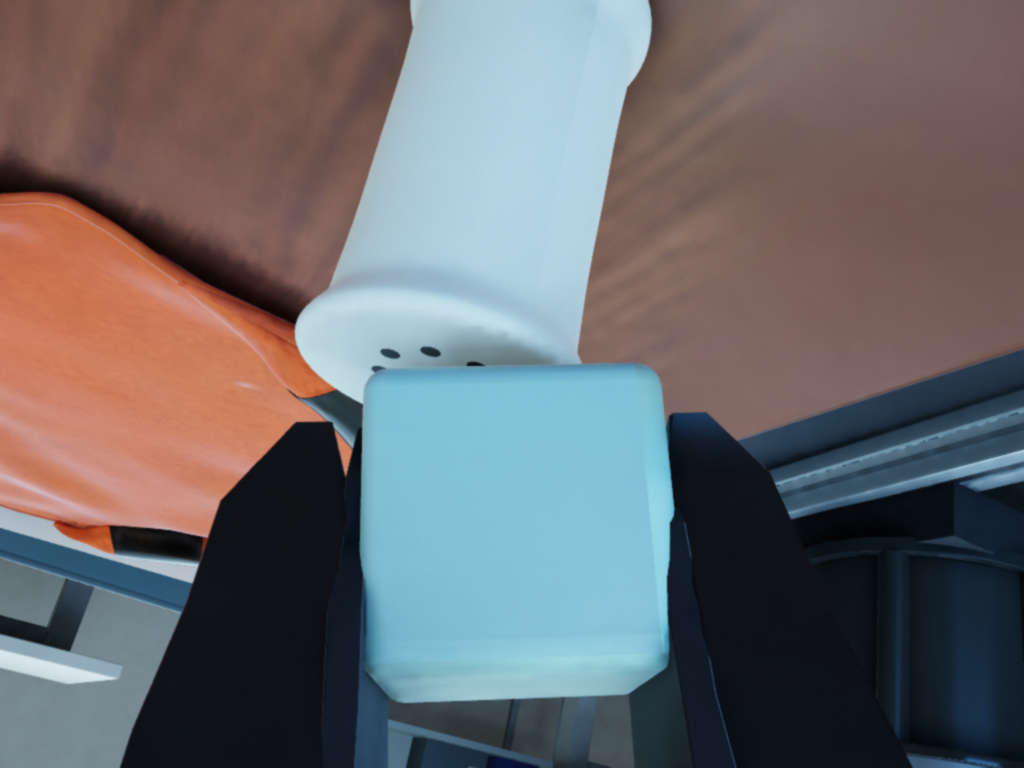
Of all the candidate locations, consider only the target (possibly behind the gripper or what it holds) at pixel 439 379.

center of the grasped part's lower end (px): [508, 411]
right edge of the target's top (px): [585, 414]
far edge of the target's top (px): [431, 431]
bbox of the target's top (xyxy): [292, 301, 587, 440]
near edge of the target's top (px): [449, 310]
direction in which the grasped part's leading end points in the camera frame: [-0.04, -0.92, 0.39]
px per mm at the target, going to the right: 10.1
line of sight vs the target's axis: 66.7°
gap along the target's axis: 3.2 mm
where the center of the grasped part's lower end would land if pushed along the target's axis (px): [515, 381]
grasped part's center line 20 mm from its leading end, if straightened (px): [462, 621]
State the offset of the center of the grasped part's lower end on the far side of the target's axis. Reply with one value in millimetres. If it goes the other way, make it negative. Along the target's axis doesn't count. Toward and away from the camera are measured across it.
-3.9
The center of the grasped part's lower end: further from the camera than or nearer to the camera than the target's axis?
nearer
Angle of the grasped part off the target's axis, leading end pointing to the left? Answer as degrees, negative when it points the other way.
13.6
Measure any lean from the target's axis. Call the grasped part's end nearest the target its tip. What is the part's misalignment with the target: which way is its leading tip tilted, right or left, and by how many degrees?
Left, 13.6 degrees
